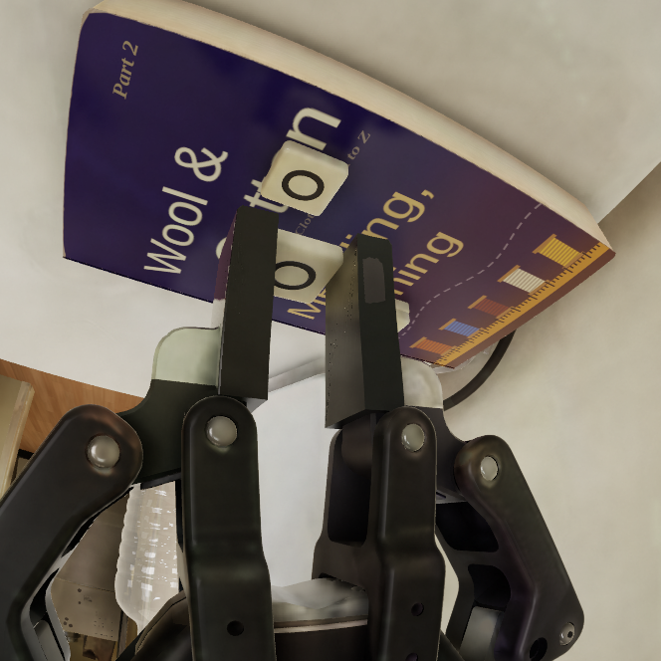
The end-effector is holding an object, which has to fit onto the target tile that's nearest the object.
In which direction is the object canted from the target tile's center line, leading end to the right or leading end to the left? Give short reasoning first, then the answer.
Leading end at (291,261)
10 mm back along its center line: (292,295)
If it were straight, that would be at (288,295)
The difference has a component of 3.3 px to the right
At about 4.4 px/mm, that's 3.3 / 4.4 = 0.7 mm
Its tail end leans asin(0.7 / 10) = 4° that way, so its leading end points to the left
=> Left
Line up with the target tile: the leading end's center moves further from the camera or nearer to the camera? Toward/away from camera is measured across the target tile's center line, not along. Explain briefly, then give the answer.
Leading end at (291,261), target tile at (303,185)
Gap along the axis ≈ 25.3 mm
Pushed straight on, it lands at (296,192)
Its miss has a component of 7.4 px further from the camera
Scale that way ≈ 2.71 px/mm
Offset = 7.4 / 2.71 = 2.7 mm
=> Nearer
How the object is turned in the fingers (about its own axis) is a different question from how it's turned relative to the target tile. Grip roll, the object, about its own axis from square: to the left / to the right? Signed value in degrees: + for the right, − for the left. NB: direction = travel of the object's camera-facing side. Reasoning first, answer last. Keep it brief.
Across its leading end, its midline runs from (253,252) to (326,271)
Square in the fingers, that would run from (252,254) to (328,269)
So it's rolled about 5° to the right
=> 5
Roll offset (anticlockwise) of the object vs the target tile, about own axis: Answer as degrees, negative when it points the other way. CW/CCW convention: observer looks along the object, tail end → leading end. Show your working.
Across its leading end, its midline runs from (253,252) to (326,271)
Matched to the target tile, that would run from (253,251) to (326,271)
So it's rolled about 0°
=> 0
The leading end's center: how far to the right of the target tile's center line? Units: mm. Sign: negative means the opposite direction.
-1.7
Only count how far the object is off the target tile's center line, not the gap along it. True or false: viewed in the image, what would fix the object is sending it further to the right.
True
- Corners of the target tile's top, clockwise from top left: (284,147), (351,173), (319,219), (257,197)
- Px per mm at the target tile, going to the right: 3.6
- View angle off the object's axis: 50 degrees
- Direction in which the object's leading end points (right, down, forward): [-0.04, -0.79, 0.61]
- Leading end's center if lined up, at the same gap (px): (298,255)
